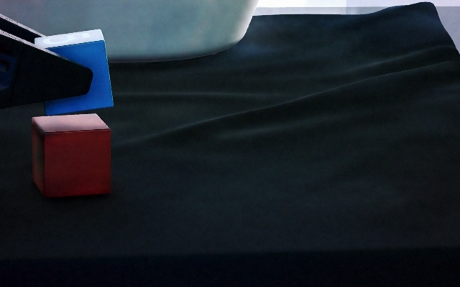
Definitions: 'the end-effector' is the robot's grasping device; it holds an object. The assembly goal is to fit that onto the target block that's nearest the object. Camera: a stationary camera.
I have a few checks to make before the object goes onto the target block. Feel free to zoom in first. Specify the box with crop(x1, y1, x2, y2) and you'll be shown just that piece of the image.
crop(20, 20, 200, 200)
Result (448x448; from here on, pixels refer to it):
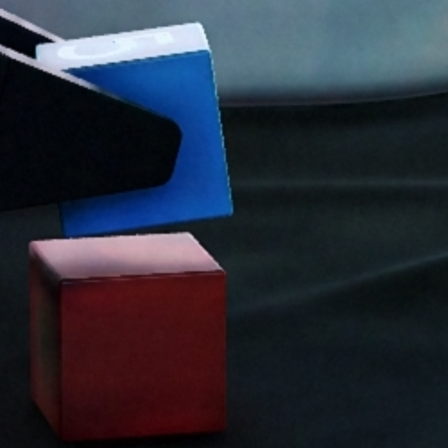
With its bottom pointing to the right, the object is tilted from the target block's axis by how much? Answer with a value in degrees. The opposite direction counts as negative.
+8
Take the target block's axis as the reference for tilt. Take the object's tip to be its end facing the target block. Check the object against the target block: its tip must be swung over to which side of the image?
Left
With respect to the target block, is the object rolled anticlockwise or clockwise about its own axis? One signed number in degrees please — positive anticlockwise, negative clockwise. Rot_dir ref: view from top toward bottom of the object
-9
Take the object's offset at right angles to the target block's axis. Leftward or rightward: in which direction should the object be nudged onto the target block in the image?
Leftward
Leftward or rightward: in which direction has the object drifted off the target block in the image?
Rightward
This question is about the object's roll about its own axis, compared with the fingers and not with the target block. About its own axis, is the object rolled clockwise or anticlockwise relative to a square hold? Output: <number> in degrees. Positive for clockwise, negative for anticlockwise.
+2
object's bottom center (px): (144, 210)
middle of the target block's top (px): (126, 254)
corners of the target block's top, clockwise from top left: (27, 238), (190, 230), (227, 271), (58, 280)
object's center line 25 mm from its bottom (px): (125, 73)
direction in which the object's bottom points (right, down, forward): [0.12, 0.96, 0.25]
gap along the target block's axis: 9 mm
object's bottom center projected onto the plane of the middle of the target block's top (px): (144, 259)
